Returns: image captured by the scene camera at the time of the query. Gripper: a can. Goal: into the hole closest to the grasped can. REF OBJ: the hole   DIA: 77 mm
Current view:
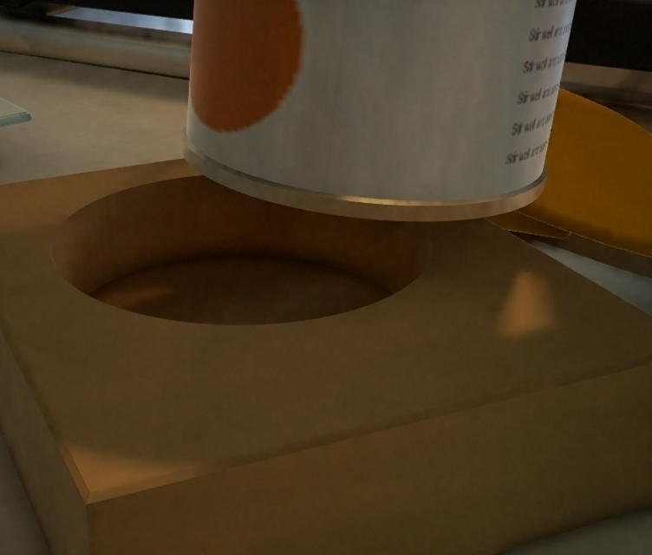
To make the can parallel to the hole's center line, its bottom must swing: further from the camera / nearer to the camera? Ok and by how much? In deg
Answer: 2 degrees further
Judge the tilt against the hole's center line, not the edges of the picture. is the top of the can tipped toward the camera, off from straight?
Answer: no
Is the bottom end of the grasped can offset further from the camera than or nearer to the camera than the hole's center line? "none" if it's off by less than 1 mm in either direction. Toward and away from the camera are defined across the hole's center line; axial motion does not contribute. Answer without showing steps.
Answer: Further
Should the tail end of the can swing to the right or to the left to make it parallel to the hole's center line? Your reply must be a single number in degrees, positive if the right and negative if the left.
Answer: -5
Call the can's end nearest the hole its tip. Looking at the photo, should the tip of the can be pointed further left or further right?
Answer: It should be pointed further right.
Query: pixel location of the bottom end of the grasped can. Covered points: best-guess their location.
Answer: (360, 157)
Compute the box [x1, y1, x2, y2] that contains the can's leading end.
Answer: [182, 110, 543, 221]
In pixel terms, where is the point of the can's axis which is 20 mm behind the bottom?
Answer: (371, 64)
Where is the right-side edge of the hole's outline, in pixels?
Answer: (431, 240)
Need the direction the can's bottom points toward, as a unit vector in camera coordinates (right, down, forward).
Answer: [-0.07, 0.92, 0.40]
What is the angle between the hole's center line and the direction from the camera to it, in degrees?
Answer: 67
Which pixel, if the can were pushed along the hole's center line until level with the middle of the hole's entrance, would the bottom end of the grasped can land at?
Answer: (357, 208)
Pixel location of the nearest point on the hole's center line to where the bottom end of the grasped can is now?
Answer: (239, 183)
